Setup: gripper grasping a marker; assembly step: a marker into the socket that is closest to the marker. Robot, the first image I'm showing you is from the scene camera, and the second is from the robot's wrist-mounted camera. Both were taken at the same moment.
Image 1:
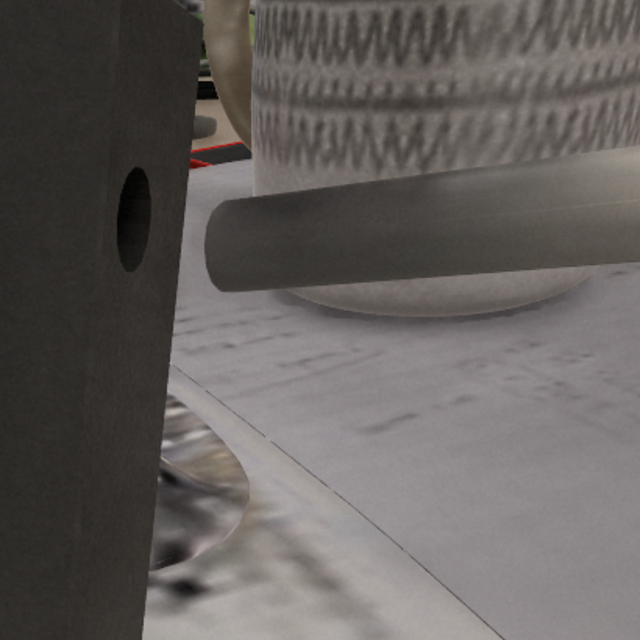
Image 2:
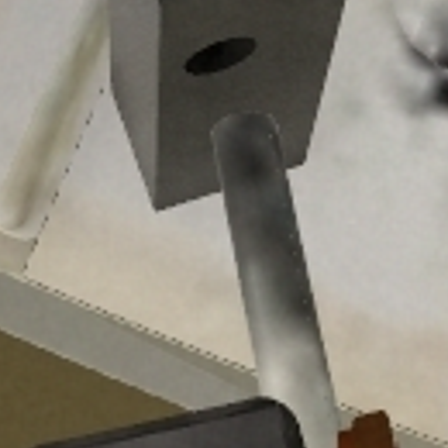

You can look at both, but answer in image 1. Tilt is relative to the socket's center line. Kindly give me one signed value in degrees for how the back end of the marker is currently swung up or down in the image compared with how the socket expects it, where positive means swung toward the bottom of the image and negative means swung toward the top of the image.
-7°
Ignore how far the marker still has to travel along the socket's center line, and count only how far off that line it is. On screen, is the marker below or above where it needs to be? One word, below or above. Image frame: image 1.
below
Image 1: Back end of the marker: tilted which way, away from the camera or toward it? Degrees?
Toward the camera, 10°
